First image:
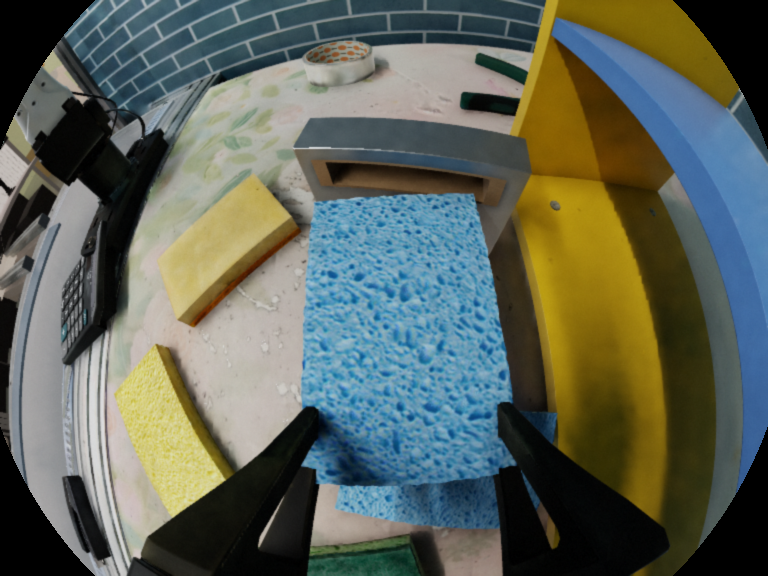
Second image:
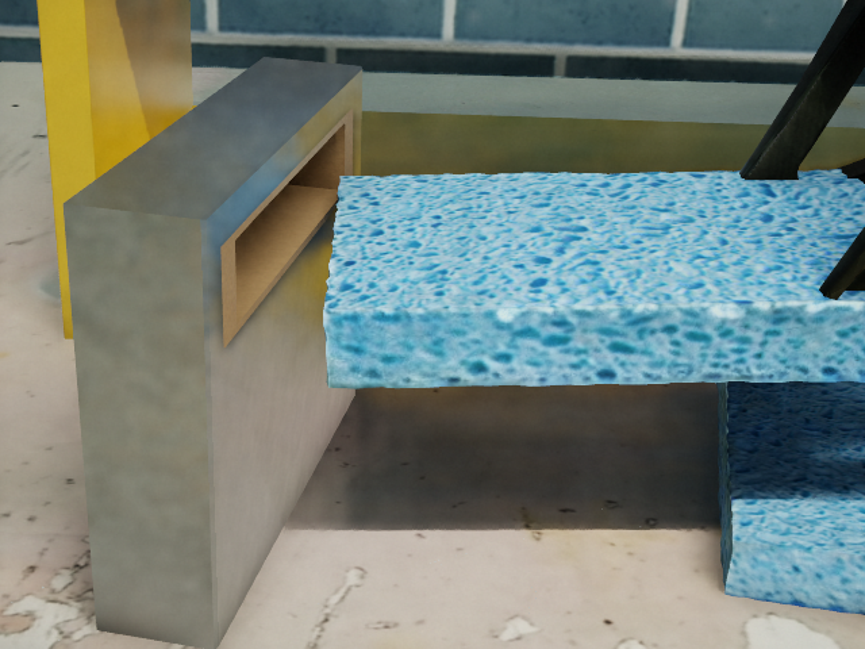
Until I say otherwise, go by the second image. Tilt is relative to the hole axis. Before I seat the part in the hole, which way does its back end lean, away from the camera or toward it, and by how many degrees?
Away from the camera, by 12 degrees.
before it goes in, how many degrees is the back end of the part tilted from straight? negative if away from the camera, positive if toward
-12°
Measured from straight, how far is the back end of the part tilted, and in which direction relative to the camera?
12°, away from the camera
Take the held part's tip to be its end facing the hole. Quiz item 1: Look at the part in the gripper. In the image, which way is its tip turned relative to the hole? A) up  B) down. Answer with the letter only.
B
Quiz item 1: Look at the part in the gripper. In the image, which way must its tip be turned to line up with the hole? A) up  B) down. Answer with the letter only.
A
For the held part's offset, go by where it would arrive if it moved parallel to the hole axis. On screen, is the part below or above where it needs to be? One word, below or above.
below
